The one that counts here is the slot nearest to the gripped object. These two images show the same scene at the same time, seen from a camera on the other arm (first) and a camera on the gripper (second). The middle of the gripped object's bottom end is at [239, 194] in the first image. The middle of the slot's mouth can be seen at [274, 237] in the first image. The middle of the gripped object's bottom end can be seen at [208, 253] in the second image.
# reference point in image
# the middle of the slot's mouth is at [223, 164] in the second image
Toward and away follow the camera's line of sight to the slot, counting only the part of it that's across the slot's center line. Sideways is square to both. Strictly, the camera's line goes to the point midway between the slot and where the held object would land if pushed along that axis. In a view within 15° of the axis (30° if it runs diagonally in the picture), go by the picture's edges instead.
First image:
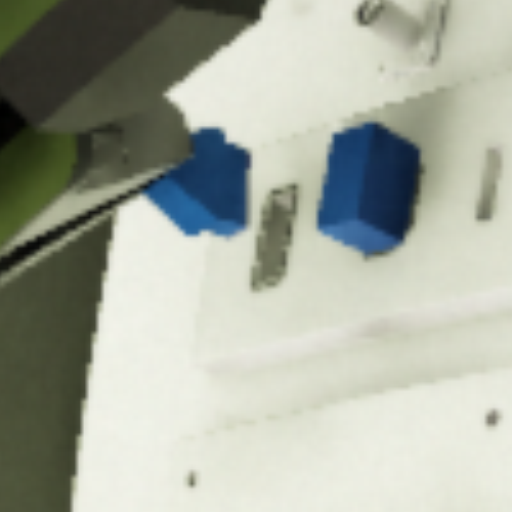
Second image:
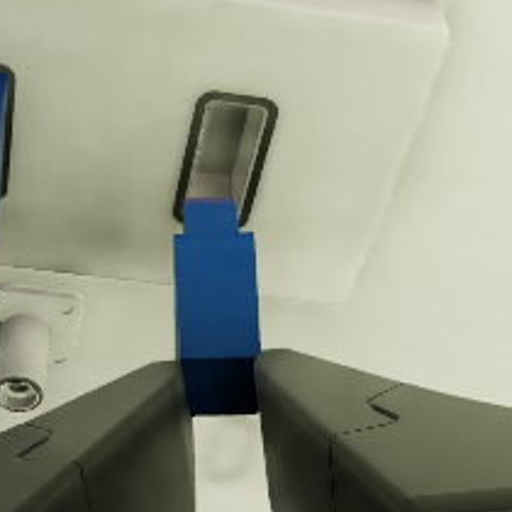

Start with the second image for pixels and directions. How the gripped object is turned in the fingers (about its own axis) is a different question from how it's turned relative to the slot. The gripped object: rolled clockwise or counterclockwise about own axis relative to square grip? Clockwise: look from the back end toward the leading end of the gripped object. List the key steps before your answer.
Across its leading end, its midline runs from [183, 254] to [233, 253]
Square in the fingers, that would run from [183, 257] to [233, 250]
So it's rolled about 7° clockwise
Final answer: Clockwise
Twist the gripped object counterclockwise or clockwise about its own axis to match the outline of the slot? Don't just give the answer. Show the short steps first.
Across its leading end, its midline runs from [183, 254] to [233, 253]
Matched to the slot, that would run from [183, 251] to [232, 256]
So it's rolled about 10° counterclockwise
Final answer: Clockwise
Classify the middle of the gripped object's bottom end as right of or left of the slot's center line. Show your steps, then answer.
Leading end at [208, 253], slot at [223, 164]
Gap along the axis ≈ 14.3 mm
Pushed straight in, it lands at [205, 188]
Its miss has a component of 18.7 px left
Scale that way ≈ 7.05 px/mm
Offset = 18.7 / 7.05 = 2.7 mm
Final answer: Left
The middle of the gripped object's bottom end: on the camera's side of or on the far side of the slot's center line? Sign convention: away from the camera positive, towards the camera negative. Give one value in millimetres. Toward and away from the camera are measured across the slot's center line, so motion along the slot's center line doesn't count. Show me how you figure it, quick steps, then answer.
The second image: leading end at [208, 253], slot at [223, 164]
The first image: leading end at [239, 194], slot at [274, 237]
Let g be the gap along the axis, d the offset away from the second image's camera, and s the offset to the right in the second image
s ≈ -2.7 mm
In the second image it looks 11.7 mm out along the axis: 0.6 g + 0.8 d + 0.01 s = 11.7
In the first image it looks -4.8 mm across the axis (down is positive): -0.77 d + 0.64 s = -4.8
Solving: g = 14.2 mm, d = 4.0 mm
Final answer: 4.0
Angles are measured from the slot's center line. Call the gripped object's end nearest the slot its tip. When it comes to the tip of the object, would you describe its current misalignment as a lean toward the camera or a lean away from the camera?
Away
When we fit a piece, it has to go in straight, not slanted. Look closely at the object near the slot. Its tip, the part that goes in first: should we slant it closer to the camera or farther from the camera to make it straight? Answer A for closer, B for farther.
A
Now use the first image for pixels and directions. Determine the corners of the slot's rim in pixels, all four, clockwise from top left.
[270, 198], [293, 191], [278, 276], [255, 283]
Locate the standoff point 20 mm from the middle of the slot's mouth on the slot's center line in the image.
[212, 207]
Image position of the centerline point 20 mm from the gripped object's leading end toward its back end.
[173, 170]
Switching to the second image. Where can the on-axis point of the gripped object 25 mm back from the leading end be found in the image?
[219, 382]
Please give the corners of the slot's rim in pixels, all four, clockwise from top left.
[209, 102], [265, 110], [235, 221], [184, 214]
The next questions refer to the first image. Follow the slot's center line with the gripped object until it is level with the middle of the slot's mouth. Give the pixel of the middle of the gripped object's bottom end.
[282, 216]
